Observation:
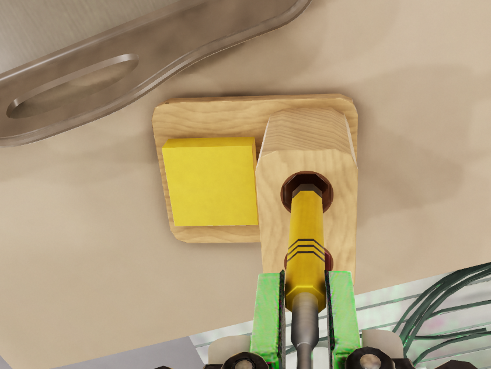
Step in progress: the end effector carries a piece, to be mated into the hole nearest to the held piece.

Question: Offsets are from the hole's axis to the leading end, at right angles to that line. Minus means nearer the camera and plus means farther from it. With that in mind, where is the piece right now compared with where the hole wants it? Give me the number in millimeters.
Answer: -1.5 mm

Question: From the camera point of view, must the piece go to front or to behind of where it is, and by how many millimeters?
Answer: To behind, 1.5 mm
